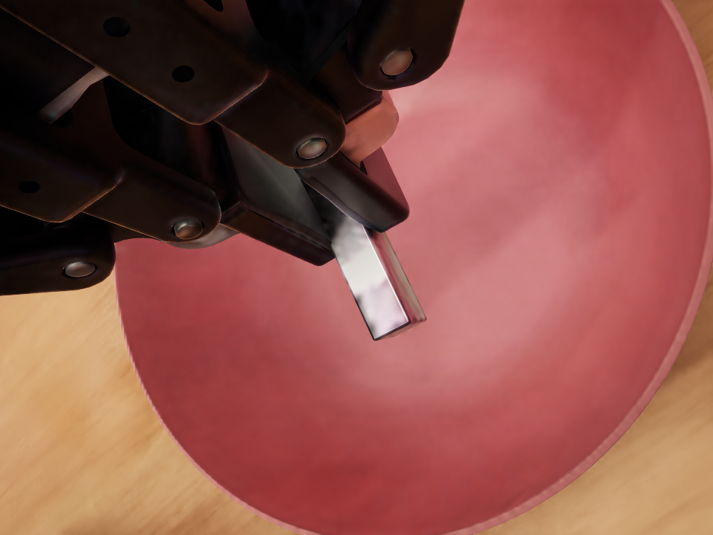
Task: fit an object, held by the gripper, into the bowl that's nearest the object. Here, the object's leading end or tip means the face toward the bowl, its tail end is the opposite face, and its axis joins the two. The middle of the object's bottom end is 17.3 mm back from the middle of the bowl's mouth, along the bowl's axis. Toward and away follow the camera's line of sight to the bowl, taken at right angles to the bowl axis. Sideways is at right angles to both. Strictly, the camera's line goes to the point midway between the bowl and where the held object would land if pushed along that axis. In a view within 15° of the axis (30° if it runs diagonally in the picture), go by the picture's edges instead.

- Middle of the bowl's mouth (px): (345, 198)
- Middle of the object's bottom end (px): (355, 214)
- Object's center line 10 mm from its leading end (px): (336, 210)
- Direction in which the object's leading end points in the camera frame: [0.40, 0.01, 0.91]
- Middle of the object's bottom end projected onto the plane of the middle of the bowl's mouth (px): (388, 228)
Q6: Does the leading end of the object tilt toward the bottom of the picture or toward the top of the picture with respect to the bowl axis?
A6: Up
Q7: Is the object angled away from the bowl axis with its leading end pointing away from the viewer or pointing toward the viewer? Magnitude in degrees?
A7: Away, 7.0°
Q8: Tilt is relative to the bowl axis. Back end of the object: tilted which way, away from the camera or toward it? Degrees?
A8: Toward the camera, 7.0°
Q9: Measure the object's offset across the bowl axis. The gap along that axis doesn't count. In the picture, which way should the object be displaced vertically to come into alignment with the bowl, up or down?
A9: Up
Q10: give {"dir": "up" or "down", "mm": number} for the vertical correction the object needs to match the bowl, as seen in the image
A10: {"dir": "up", "mm": 2.5}
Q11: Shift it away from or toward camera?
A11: Away
